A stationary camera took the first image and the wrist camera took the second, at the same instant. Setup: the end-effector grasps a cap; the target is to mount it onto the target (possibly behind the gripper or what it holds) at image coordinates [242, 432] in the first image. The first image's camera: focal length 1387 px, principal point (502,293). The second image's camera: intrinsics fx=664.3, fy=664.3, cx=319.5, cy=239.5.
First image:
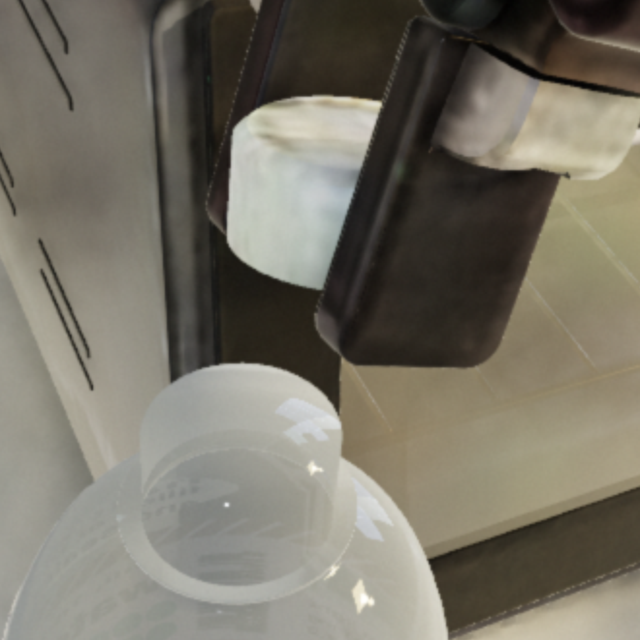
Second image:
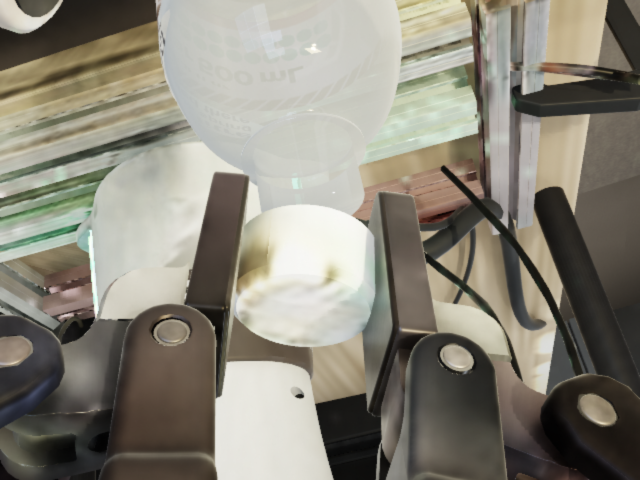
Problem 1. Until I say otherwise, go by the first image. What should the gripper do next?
Tilt the cap's rear end 15° toward the camera, pivoting on its leading end. Shift the cap 10 mm left and 13 mm toward the camera. Then slide it straight on.
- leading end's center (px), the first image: (342,242)
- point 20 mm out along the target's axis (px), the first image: (248,311)
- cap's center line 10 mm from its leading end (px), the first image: (350,164)
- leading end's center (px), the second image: (307,251)
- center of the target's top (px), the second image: (313,203)
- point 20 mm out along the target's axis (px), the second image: (328,281)
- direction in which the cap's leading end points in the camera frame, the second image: [0.04, -0.78, 0.62]
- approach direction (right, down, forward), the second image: [-0.17, -0.86, 0.49]
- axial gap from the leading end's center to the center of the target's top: 21 mm
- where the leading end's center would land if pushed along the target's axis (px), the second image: (291,165)
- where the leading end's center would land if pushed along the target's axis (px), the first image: (330,363)
